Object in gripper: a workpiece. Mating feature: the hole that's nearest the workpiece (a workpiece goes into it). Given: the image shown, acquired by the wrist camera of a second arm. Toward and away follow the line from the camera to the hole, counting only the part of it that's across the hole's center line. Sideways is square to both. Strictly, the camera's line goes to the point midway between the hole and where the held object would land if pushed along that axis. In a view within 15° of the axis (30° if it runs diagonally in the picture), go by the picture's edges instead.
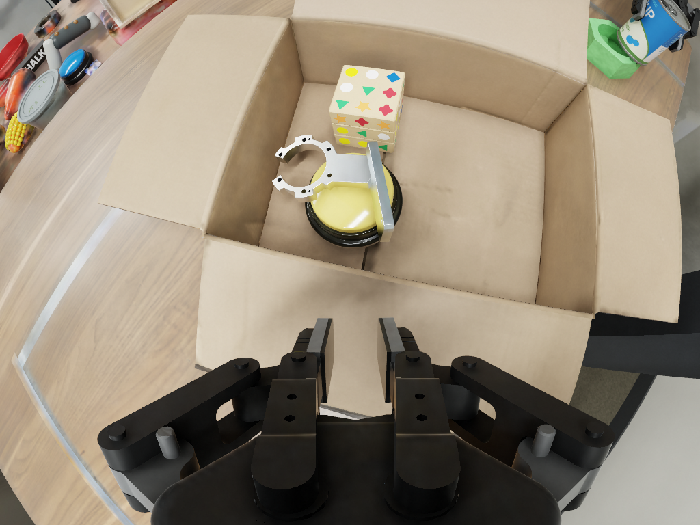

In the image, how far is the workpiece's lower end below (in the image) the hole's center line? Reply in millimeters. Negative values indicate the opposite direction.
25.3
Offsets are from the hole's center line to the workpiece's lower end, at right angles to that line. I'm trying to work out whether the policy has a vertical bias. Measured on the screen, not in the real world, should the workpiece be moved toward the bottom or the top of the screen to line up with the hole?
Top
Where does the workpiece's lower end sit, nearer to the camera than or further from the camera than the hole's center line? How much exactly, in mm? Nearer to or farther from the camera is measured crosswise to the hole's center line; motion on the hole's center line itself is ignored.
Can't tell exactly from this view: probably between 1.0 mm further and 17.0 mm further. A closer look or another angle would help.
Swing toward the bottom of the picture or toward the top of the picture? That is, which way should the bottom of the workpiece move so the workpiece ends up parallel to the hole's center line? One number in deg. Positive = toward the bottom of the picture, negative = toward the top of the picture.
7
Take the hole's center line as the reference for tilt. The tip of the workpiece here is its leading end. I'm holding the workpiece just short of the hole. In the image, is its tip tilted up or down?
Up
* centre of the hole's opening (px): (616, 40)
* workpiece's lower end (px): (632, 47)
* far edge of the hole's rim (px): (622, 33)
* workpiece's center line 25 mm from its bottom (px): (642, 38)
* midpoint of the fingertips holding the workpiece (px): (656, 34)
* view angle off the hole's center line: 63 deg
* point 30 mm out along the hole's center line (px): (626, 27)
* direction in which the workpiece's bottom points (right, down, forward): [-0.05, 0.11, 0.99]
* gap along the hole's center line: 4.5 mm
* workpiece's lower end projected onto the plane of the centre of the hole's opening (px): (631, 49)
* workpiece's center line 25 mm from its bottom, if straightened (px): (640, 37)
